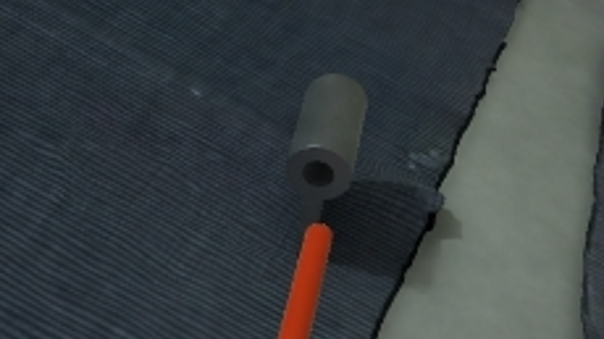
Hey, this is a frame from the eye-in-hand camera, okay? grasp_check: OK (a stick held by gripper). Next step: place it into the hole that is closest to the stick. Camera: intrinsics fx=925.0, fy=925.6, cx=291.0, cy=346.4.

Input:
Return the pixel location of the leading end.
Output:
x=319, y=233
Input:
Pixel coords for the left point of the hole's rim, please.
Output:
x=302, y=170
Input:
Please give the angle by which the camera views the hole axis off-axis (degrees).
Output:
40.3 degrees
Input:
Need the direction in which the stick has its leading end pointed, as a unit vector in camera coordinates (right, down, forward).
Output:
[0.18, -0.74, 0.65]
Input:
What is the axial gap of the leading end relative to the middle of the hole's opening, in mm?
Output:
28.5 mm
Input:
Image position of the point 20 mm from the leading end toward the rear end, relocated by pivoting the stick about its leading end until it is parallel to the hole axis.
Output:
x=308, y=281
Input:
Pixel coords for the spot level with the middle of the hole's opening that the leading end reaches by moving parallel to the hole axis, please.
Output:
x=333, y=172
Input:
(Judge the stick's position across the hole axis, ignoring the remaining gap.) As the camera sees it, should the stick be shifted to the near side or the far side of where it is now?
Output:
the far side
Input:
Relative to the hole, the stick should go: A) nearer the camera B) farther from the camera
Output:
B
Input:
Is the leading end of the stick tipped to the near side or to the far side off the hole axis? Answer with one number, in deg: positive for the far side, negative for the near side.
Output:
1.5
